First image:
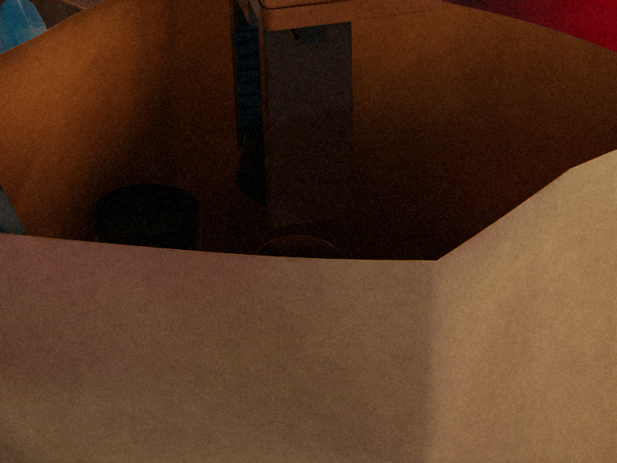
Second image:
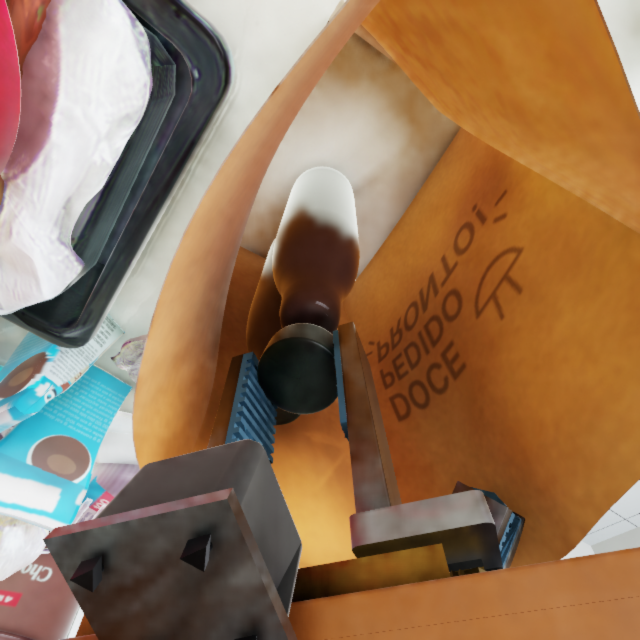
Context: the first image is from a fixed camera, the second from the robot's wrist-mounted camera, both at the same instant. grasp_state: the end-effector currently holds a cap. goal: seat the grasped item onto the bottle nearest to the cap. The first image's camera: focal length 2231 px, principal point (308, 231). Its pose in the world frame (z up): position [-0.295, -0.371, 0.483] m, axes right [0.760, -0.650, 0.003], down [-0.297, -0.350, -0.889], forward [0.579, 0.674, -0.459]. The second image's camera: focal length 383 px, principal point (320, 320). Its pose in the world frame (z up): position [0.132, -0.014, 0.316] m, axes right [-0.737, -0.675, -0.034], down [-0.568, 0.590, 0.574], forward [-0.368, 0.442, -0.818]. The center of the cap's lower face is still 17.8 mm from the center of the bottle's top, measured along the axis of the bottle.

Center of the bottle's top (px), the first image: (298, 249)
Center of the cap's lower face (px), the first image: (287, 192)
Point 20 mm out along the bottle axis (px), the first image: (298, 187)
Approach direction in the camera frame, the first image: [0.00, 0.89, 0.46]
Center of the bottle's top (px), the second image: (309, 326)
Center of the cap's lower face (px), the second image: (305, 359)
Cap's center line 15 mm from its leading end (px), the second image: (299, 378)
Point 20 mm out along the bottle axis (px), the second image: (306, 357)
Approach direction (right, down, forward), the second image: [0.03, -0.57, 0.82]
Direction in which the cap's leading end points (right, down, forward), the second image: [0.11, -0.36, 0.93]
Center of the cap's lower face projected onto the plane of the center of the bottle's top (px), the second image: (307, 332)
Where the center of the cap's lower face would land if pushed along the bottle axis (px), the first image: (287, 247)

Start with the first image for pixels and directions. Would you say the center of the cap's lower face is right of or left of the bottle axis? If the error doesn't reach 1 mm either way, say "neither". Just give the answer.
Left

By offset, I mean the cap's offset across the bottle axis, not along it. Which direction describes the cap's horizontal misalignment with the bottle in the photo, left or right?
Left

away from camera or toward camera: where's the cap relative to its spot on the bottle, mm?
away from camera, 0.9 mm

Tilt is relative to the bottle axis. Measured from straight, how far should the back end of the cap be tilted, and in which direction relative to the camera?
3°, toward the camera

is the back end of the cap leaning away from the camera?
yes

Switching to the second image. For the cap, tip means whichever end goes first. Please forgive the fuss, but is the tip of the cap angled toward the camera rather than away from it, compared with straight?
No

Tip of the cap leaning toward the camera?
No
